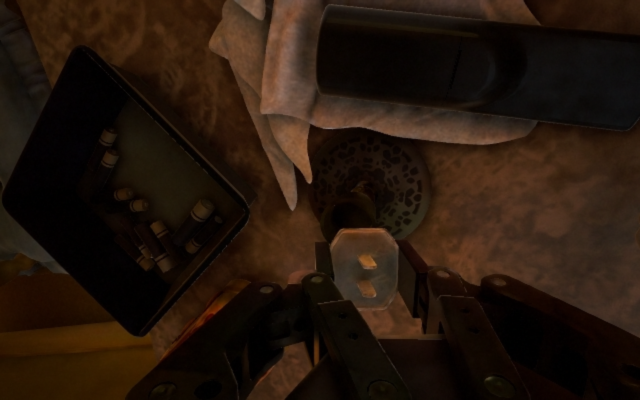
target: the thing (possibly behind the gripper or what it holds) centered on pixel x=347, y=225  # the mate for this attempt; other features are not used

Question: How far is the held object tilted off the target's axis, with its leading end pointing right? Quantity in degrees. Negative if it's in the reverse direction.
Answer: -13.3
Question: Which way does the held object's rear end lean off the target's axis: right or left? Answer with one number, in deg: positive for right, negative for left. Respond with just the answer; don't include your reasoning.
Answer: +13.3
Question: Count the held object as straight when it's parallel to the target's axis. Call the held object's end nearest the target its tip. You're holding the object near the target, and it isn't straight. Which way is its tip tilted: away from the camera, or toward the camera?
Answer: away
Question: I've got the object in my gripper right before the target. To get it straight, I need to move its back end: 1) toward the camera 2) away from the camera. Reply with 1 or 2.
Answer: 2
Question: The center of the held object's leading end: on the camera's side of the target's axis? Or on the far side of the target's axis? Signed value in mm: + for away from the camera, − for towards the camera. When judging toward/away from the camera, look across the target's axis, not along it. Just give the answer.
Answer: +11.6
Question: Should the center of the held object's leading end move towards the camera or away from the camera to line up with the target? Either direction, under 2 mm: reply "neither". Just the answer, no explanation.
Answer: towards
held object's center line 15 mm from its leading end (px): (368, 278)
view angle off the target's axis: 21.2 degrees
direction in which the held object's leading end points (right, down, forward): [-0.05, -0.11, 0.99]
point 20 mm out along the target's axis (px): (340, 239)
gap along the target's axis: 15.8 mm
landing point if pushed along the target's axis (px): (366, 255)
